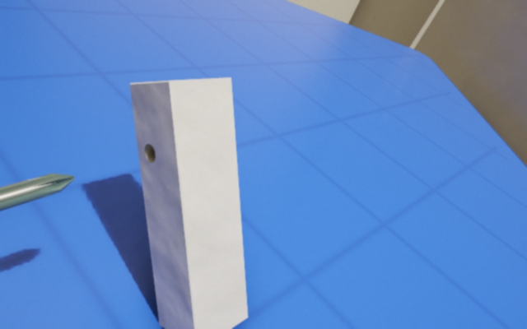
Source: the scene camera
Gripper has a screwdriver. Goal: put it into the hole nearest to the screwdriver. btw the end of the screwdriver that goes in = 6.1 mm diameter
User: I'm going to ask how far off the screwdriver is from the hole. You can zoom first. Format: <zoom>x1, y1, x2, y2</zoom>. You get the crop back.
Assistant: <zoom>0, 50, 230, 280</zoom>
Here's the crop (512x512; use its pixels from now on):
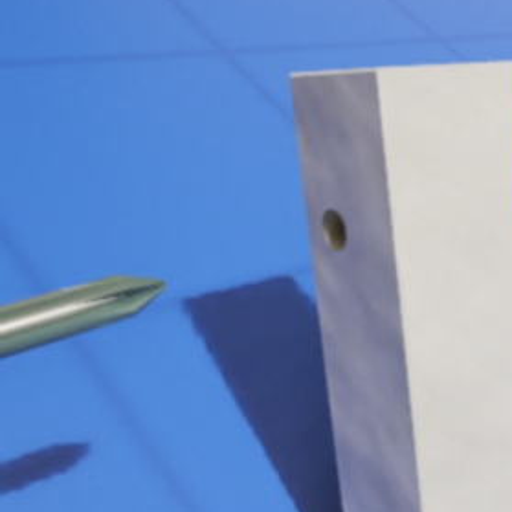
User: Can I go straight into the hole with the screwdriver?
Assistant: Not yet. Swing the screwdriver's tail end 5.1 degrees up in the image and 4.1 degrees toward the camera, pivoting on its leading end. Shift the screwdriver 2.7 mm up in the image and 1.8 mm away from the camera. Then push it straight in.
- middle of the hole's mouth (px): [333, 230]
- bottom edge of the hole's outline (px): [338, 251]
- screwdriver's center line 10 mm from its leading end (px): [84, 307]
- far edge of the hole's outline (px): [323, 232]
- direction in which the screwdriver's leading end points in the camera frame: [0.70, -0.28, 0.65]
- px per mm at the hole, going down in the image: 6.3
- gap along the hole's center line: 28.0 mm
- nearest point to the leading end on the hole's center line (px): [154, 265]
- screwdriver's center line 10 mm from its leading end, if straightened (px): [84, 300]
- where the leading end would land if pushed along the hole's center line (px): [343, 245]
